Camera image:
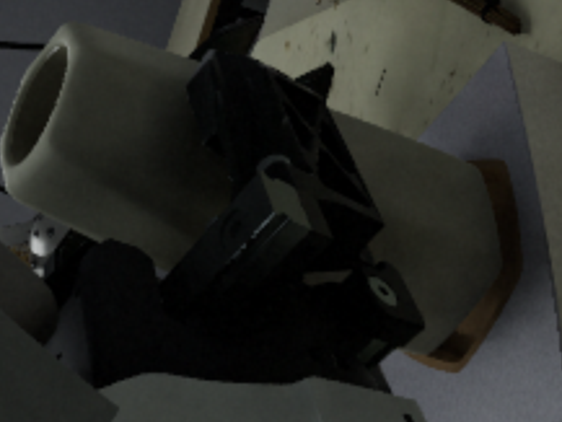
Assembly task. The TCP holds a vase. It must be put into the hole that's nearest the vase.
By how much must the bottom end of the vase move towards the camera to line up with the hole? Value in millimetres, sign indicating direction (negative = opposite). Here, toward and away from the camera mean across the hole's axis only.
0.8

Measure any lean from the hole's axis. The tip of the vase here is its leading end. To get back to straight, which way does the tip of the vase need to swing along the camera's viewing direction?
Toward the camera

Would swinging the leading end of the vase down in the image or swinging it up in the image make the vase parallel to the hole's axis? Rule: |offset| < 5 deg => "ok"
ok

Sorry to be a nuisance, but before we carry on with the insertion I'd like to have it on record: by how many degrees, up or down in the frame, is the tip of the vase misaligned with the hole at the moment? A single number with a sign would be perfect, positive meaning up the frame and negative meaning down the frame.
-3.9°

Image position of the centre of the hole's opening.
(451, 262)

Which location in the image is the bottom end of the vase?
(415, 253)

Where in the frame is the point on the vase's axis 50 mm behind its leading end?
(316, 218)

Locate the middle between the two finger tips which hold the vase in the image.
(154, 129)

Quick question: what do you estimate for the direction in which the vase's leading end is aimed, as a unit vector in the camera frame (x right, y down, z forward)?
[0.74, 0.42, 0.52]

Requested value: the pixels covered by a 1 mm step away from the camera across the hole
1.4

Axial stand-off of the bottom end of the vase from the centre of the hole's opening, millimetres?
14.9 mm

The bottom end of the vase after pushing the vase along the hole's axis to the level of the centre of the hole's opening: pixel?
(450, 261)
